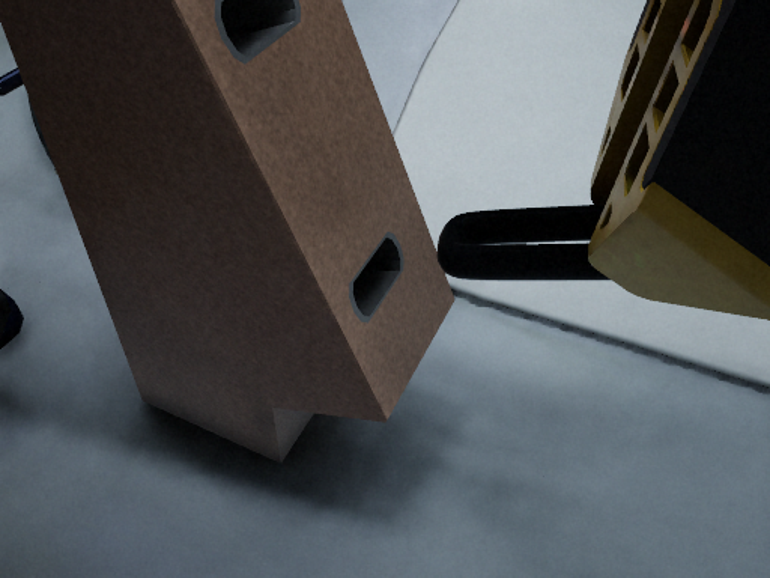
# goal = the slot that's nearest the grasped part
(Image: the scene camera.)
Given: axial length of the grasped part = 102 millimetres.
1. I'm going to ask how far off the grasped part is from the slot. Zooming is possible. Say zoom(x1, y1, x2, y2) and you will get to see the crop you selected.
zoom(230, 90, 620, 480)
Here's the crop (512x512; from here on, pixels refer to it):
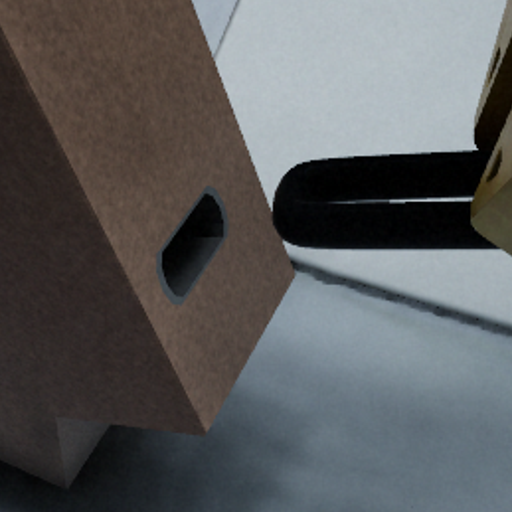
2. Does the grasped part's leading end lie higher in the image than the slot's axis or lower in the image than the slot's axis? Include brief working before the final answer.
Leading end at [273, 204], slot at [194, 244]
Gap along the axis ≈ 17.5 mm
Pushed straight in, it lands at [190, 207]
Its miss has a component of 37.3 px up in the image
Scale that way ≈ 5.37 px/mm
Offset = 37.3 / 5.37 = 6.9 mm
So: Higher
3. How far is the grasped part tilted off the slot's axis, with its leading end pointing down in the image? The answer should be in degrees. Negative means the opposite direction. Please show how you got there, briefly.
Leading end at [273, 204]
20 mm back along its center line: [389, 201]
If it were straight, that would be at [381, 201]
The difference has a component of 0.3 px up in the image
At about 6.04 px/mm, that's 0.3 / 6.04 = 0.0 mm
Its rear end leans asin(0.0 / 20) = 0° that way
So: 0
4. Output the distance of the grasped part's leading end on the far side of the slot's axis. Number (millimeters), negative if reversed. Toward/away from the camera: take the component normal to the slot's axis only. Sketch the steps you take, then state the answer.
Leading end at [273, 204], slot at [194, 244]
Gap along the axis ≈ 17.5 mm
Pushed straight in, it lands at [190, 207]
Its miss has a component of 3.0 px towards the camera
Scale that way ≈ 3.0 px/mm
Offset = 3.0 / 3.0 = 1.0 mm
So: -1.0
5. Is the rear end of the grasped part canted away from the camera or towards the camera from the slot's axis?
Away
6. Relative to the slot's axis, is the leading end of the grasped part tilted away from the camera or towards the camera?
Towards
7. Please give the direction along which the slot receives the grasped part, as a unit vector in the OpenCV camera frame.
[-0.84, -0.01, 0.55]
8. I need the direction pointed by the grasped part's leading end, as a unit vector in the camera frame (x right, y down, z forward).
[-0.96, 0.01, 0.29]
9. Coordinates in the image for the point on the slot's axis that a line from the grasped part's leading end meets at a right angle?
[277, 244]
